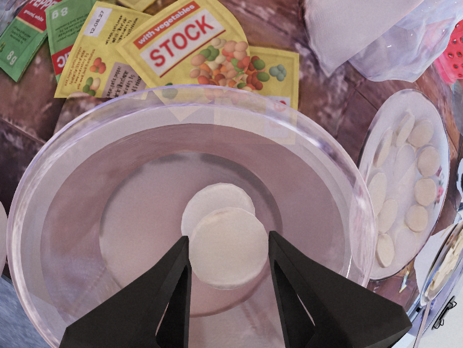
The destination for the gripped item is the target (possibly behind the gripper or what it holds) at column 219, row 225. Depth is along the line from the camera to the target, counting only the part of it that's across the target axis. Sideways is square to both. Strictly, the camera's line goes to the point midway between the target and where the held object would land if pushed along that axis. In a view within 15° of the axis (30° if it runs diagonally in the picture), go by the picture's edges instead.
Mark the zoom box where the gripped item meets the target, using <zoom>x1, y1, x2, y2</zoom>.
<zoom>120, 140, 300, 320</zoom>
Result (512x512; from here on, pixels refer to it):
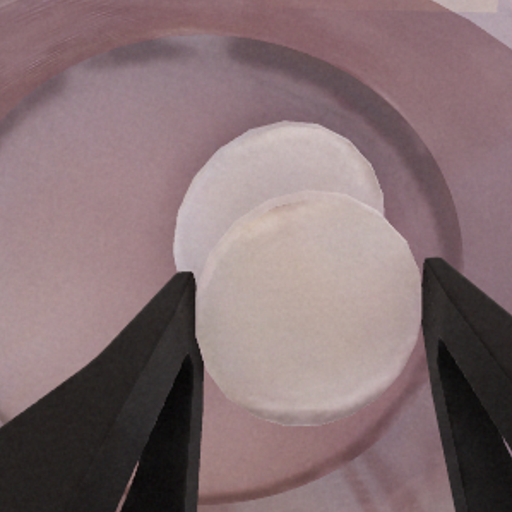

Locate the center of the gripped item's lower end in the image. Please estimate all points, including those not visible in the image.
(310, 311)

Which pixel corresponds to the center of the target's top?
(281, 242)

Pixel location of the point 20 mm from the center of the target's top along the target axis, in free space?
(299, 282)

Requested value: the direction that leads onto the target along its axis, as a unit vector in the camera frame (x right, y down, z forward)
[-0.22, -0.17, 0.96]

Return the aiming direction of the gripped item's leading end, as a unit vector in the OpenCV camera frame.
[-0.22, -0.15, 0.96]

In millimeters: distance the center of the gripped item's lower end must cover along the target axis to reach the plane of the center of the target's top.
25.8 mm

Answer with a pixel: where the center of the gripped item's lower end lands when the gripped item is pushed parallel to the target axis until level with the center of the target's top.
(285, 255)

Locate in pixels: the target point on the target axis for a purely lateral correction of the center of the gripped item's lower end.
(305, 296)

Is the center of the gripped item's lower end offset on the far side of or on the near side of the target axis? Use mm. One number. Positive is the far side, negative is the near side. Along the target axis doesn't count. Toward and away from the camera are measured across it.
3.3

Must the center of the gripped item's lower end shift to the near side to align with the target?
Yes
